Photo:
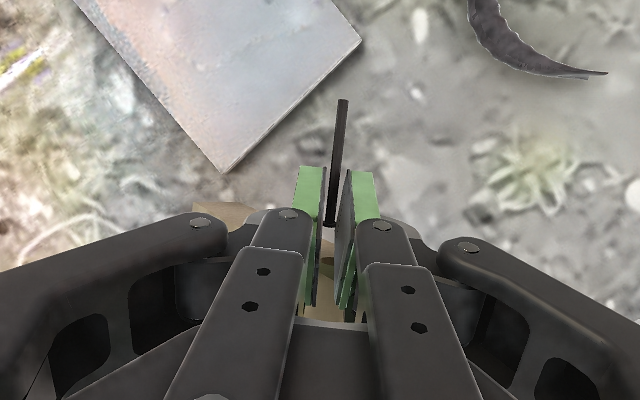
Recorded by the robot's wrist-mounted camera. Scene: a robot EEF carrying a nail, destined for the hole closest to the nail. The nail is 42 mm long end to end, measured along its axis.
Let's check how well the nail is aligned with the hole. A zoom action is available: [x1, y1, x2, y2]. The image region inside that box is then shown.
[260, 130, 430, 300]
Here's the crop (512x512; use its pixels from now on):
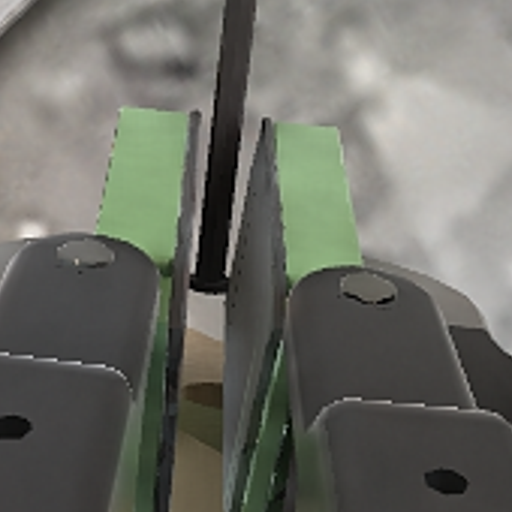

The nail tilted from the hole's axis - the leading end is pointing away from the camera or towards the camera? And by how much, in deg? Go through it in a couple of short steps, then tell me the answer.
If it were straight, the nail would be seen about 79° from end-on
It's seen about 74° from end-on
Its tail end leans 79 - 74 = 5° towards the camera, so its leading end points away from the camera
=> away, 5°

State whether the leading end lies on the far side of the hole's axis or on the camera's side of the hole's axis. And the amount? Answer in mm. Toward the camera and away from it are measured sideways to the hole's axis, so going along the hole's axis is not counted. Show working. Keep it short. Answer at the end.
Leading end at (208, 288), hole at (224, 396)
Gap along the axis ≈ 12.3 mm
Pushed straight in, it lands at (196, 393)
Its miss has a component of 0.7 px towards the camera
Scale that way ≈ 2.41 px/mm
Offset = 0.7 / 2.41 = 0.3 mm
=> camera's side, 0.3 mm

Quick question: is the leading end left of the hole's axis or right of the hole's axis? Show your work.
Leading end at (208, 288), hole at (224, 396)
Gap along the axis ≈ 12.3 mm
Pushed straight in, it lands at (196, 393)
Its miss has a component of 27.7 px left
Scale that way ≈ 8.76 px/mm
Offset = 27.7 / 8.76 = 3.2 mm
=> left
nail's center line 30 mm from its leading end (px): (238, 21)
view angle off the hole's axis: 74°
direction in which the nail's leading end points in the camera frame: [-0.10, 0.97, 0.21]
